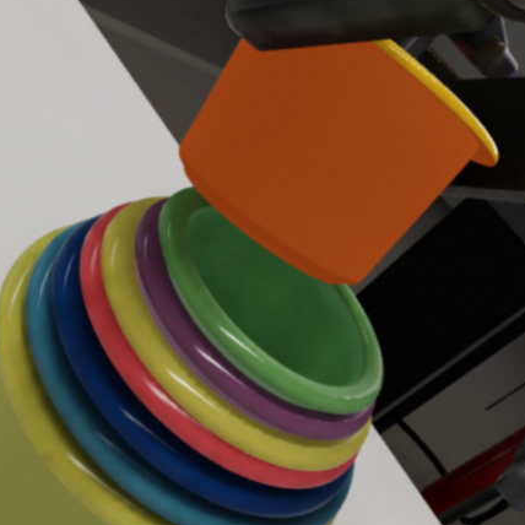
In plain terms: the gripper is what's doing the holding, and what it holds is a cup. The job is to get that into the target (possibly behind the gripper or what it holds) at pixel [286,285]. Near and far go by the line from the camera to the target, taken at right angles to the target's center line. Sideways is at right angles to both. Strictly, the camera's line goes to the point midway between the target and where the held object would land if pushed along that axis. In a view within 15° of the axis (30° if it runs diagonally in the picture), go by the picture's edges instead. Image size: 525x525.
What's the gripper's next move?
Swing the cup's back end 7° right and 11° toward the camera, pivoting on its leading end. Move the cup 1.11 cm right and 0.11 cm toward the camera. Then slide it straight in.
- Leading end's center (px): (265, 223)
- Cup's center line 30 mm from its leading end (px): (365, 86)
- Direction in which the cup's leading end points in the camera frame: [-0.58, 0.76, 0.29]
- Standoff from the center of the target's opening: 0.58 cm
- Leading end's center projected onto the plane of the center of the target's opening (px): (247, 243)
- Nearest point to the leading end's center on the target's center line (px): (305, 265)
